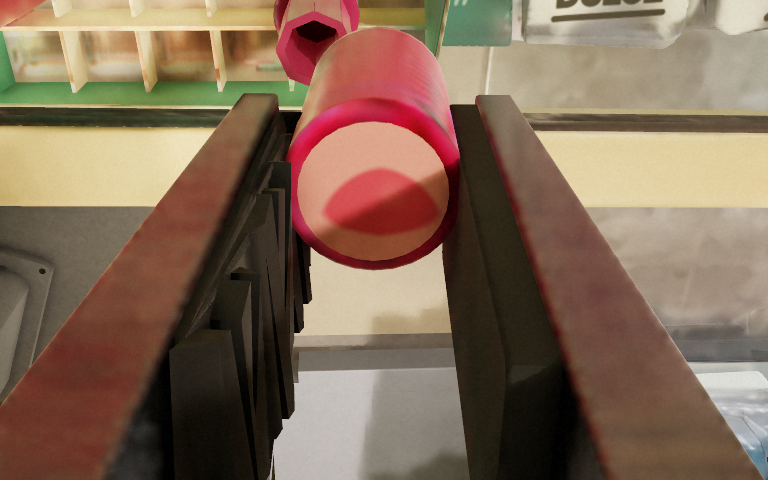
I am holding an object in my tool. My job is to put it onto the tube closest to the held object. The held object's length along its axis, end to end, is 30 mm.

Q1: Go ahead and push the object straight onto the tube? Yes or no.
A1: No. Swing the object's back end 4° right, pivoting on its leading end. Move the object 8.4 mm left and 2.9 mm toward the bottom of the picture. Then guide it straight on.
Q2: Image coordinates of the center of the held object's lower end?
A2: x=378, y=94
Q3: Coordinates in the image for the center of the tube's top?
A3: x=315, y=50
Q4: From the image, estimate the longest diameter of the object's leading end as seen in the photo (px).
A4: 136 px
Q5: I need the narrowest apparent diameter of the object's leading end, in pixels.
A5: 131 px
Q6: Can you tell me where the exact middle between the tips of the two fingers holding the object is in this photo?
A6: x=376, y=182
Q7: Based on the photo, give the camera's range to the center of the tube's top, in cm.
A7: 13.2 cm
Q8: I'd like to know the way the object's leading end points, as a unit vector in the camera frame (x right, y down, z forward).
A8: [0.01, -0.47, 0.88]
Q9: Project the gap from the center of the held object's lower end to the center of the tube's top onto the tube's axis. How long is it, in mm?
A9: Can't tell exactly when looking along the axis: probably 32 to 47 mm. A side view would help.
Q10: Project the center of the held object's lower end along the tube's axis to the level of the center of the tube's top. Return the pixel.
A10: x=365, y=32
